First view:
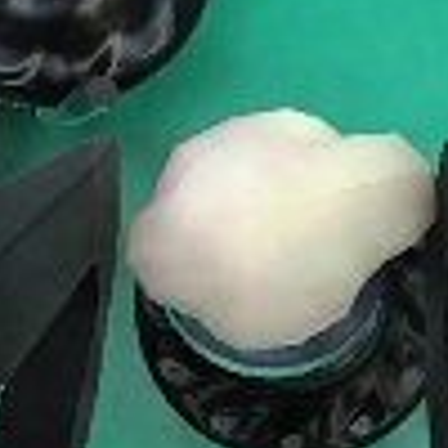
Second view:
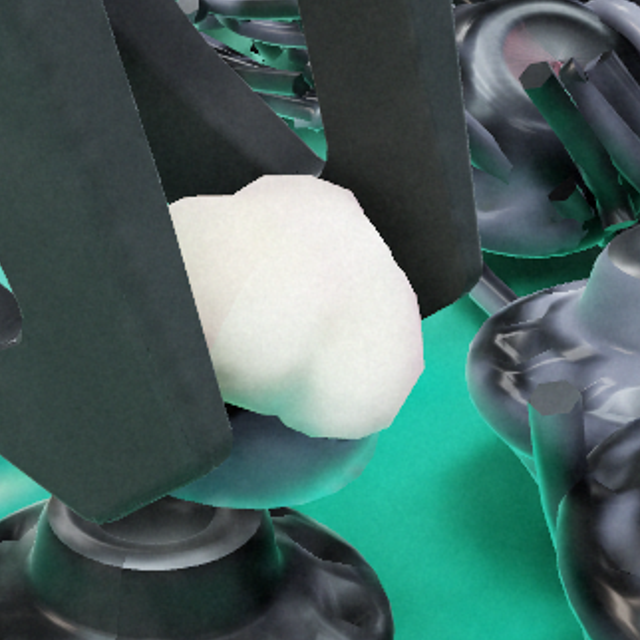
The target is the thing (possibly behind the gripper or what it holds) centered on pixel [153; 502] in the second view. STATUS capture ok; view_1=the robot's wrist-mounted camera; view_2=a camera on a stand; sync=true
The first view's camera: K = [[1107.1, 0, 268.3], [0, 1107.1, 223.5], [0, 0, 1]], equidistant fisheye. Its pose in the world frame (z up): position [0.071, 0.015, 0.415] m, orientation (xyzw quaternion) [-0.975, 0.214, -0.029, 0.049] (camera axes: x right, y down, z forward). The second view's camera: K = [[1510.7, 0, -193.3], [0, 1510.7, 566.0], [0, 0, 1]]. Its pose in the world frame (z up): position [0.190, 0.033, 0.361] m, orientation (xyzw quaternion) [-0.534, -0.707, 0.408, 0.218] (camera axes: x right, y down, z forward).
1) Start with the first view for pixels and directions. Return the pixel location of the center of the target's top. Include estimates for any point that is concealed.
[301, 300]
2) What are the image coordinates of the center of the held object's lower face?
[270, 263]
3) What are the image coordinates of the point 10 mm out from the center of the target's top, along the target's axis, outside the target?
[308, 296]
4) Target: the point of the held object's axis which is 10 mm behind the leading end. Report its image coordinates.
[273, 237]
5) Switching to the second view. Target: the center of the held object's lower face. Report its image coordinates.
[219, 410]
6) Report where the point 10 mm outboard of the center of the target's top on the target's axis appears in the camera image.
[153, 400]
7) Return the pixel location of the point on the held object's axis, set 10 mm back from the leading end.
[244, 306]
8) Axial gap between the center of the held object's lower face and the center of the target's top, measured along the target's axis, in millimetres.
8 mm
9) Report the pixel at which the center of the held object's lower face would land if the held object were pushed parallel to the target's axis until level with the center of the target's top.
[216, 494]
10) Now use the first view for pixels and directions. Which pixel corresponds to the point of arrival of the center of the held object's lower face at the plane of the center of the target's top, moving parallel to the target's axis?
[267, 268]
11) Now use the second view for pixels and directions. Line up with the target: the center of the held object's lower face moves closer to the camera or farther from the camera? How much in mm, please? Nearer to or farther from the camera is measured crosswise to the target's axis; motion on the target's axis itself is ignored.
1 mm closer
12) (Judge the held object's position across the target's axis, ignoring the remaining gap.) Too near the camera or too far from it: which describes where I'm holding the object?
Too far from it.
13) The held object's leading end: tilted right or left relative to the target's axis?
Left
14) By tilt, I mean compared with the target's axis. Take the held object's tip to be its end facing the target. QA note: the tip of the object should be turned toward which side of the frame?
Right
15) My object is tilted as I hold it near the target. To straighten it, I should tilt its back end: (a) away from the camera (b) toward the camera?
a
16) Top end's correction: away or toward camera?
away
